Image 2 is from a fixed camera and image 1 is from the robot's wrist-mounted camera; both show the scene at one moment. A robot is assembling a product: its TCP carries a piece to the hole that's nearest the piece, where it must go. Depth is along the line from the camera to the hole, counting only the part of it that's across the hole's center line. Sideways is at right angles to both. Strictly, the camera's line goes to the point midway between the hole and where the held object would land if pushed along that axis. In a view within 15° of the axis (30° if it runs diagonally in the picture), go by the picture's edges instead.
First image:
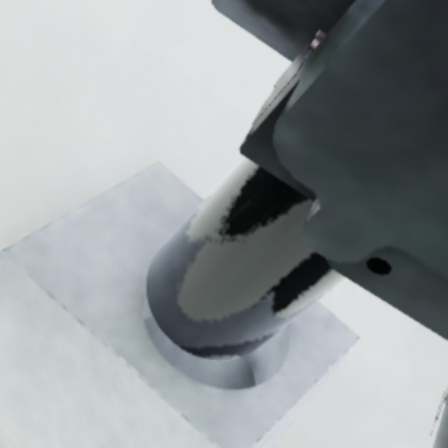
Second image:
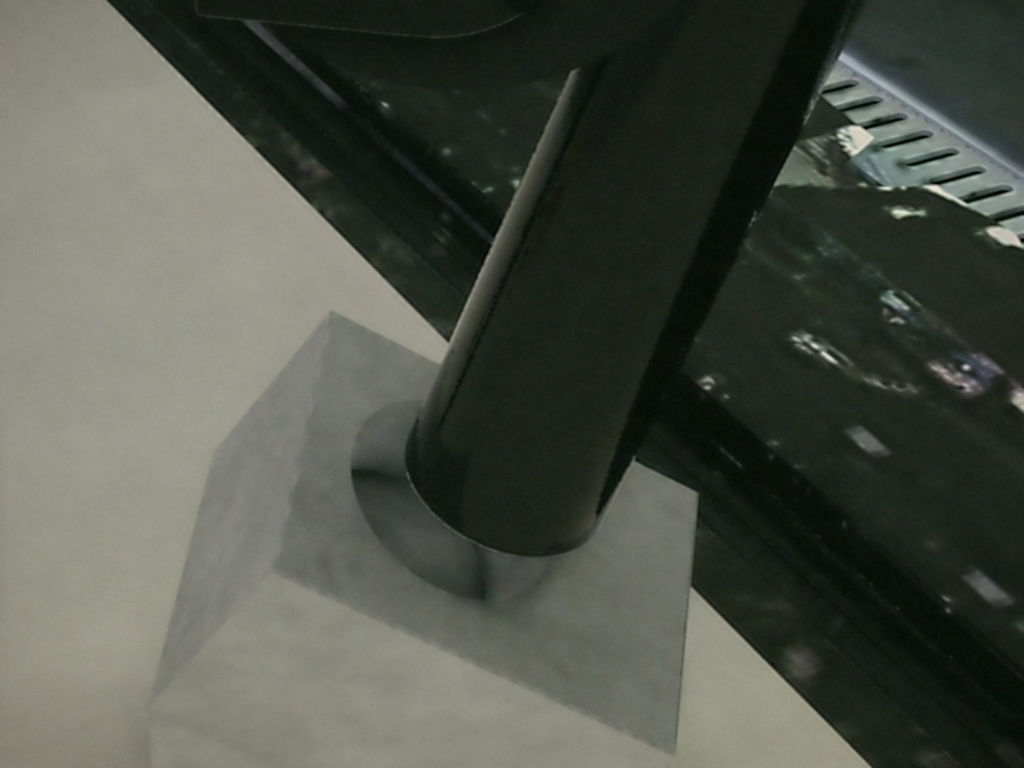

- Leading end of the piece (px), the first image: (211, 295)
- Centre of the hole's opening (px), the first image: (218, 323)
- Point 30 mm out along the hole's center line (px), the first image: (265, 250)
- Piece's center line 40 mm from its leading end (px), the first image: (281, 231)
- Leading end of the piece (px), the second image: (500, 488)
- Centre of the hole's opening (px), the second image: (453, 497)
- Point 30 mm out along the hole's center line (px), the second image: (546, 401)
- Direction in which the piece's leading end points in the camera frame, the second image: [-0.34, 0.74, 0.58]
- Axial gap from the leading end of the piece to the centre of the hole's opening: 6.5 mm
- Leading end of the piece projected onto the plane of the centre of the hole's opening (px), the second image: (481, 508)
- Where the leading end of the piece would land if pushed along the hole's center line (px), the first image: (201, 310)

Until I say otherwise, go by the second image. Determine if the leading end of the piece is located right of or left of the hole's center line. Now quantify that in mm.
Right, 4.6 mm

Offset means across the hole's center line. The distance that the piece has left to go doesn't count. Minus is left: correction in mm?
-4.6 mm

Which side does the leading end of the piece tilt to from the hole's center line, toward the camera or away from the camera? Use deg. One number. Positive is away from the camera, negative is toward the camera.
-4

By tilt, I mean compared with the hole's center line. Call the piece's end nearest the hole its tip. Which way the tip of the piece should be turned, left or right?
It should be turned to the left.

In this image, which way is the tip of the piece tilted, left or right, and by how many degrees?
Right, 15 degrees

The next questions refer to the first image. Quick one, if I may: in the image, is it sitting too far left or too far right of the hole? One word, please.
left

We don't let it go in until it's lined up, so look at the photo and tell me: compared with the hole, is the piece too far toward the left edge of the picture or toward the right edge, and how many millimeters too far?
Toward the left edge, 5.4 mm
